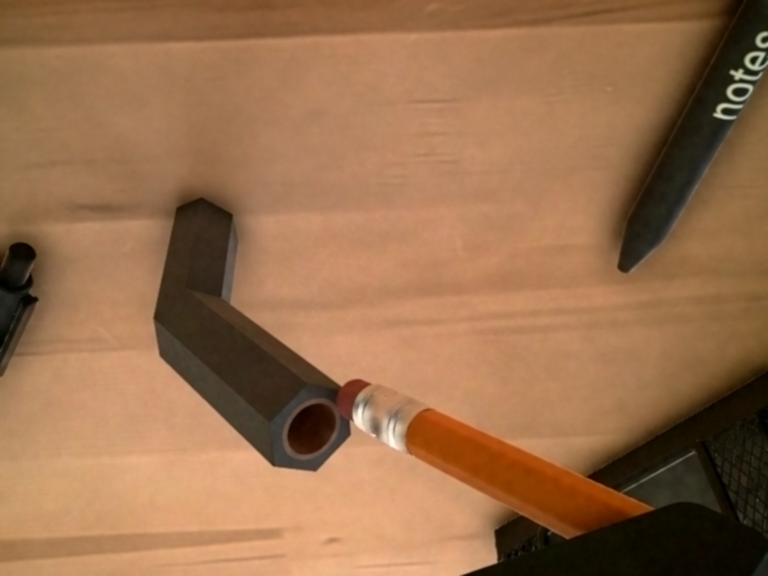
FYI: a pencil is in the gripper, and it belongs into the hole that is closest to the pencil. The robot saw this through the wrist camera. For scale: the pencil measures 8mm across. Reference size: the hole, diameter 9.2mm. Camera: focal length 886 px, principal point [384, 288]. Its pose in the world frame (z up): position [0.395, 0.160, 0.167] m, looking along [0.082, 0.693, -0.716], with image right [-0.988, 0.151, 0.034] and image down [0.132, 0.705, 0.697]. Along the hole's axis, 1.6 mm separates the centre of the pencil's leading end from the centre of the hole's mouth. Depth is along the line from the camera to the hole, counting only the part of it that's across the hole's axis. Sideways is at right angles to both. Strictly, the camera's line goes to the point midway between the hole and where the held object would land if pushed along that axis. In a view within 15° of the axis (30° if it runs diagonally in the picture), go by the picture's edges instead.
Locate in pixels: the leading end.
[351, 397]

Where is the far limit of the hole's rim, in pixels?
[328, 441]

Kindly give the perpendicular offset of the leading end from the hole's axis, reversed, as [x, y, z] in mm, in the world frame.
[6.0, 1.9, 5.0]

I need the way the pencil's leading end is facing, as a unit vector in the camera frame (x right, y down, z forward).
[-0.62, -0.20, 0.76]

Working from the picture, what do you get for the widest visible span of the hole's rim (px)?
57 px

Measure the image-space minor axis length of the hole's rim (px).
42 px

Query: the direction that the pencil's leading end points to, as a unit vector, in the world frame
[0.65, 0.29, -0.70]

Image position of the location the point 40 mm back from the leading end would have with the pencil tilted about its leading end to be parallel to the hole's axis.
[520, 522]

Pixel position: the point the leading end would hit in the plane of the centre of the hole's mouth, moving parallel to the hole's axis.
[346, 393]

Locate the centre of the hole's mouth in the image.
[312, 429]

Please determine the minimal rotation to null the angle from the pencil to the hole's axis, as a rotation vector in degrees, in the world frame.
[-4, 5, -2]

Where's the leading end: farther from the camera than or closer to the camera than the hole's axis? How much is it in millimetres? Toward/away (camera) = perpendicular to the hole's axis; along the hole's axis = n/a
Farther, 1 mm

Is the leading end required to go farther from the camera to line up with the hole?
No
